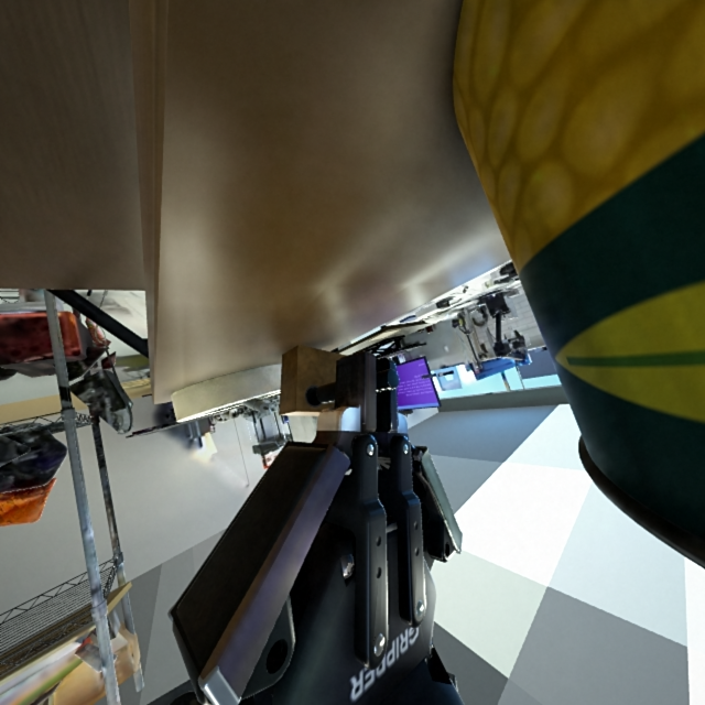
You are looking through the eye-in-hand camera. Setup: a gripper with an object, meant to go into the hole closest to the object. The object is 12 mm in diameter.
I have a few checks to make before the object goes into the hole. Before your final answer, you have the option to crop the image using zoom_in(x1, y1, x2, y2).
zoom_in(250, 350, 370, 470)
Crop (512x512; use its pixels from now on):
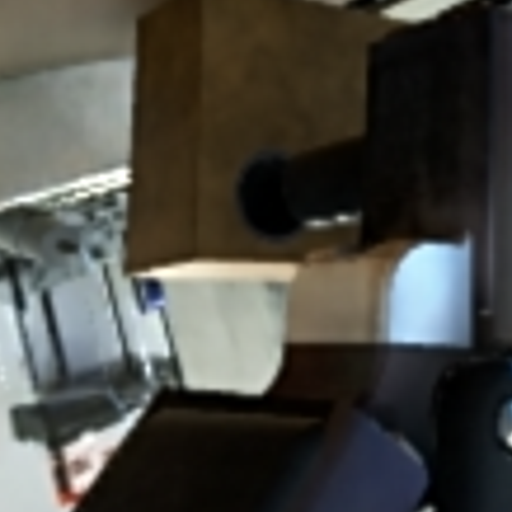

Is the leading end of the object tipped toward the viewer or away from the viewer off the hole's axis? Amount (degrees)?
toward, 3 degrees

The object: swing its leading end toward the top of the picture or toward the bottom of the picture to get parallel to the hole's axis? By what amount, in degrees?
down, 2 degrees

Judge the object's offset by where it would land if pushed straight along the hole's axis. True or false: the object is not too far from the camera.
True

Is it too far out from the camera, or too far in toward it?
Too far in toward the camera, 7.6 mm.

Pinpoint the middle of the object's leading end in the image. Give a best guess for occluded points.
[314, 187]

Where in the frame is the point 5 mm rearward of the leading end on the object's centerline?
[335, 182]

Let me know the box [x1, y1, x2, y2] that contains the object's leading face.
[280, 146, 346, 229]

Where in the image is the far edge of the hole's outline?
[309, 186]

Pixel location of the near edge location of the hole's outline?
[242, 205]

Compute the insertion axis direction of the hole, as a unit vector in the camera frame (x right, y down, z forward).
[-0.65, 0.27, 0.71]

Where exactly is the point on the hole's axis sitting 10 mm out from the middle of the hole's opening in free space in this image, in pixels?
[310, 186]

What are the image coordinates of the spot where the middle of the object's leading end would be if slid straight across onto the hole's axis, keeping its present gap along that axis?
[354, 174]

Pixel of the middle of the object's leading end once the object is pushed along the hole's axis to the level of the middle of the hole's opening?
[237, 208]
